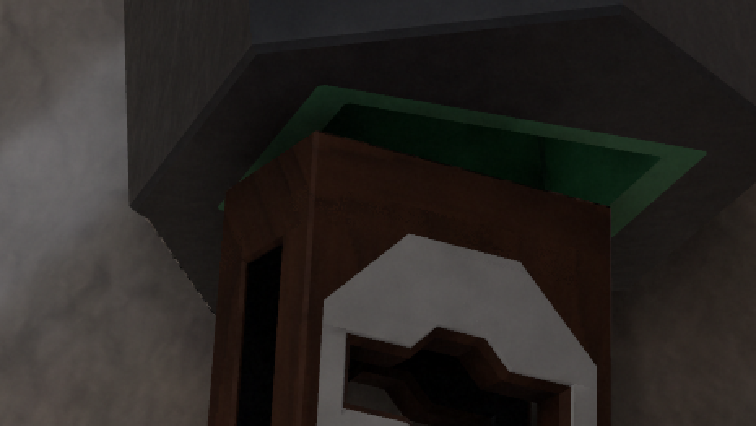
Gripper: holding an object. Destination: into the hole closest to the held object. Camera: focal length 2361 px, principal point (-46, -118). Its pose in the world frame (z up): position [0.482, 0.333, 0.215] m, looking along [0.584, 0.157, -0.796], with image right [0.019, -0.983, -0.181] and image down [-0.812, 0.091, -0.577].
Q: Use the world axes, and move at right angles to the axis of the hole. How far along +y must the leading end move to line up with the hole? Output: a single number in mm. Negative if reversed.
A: -3.6

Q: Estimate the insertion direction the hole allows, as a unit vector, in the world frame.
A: [1.00, 0.00, 0.00]

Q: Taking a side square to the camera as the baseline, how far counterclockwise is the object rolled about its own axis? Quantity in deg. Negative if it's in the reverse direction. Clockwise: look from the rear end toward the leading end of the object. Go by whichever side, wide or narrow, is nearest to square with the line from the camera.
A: -29

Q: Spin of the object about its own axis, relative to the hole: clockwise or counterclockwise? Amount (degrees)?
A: 4 deg clockwise

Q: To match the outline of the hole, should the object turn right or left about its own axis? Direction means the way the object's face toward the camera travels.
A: Left

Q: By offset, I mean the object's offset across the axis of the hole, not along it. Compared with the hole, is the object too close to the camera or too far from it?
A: Too close

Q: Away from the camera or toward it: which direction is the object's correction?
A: Away from the camera.

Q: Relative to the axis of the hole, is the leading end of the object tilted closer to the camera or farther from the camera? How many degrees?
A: 7 deg closer

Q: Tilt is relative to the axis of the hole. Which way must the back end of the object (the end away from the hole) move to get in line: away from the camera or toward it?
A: Toward it

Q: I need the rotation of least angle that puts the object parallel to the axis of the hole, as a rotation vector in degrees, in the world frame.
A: [0, 7, 8]

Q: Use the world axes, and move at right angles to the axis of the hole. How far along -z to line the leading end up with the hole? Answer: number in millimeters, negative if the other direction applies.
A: 5.4

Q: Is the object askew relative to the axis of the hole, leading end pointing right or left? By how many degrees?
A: 8 deg right

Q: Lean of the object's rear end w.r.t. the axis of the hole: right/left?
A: Left

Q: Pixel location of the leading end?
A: (415, 197)

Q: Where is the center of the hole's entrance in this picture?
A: (456, 181)

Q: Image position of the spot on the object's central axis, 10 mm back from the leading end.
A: (410, 317)

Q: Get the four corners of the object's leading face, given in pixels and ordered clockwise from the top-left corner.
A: (224, 188), (315, 127), (613, 205), (504, 259)

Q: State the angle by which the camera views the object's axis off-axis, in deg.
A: 69

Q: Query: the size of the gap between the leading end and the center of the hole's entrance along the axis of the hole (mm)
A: 4.0

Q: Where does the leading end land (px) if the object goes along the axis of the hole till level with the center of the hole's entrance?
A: (410, 152)
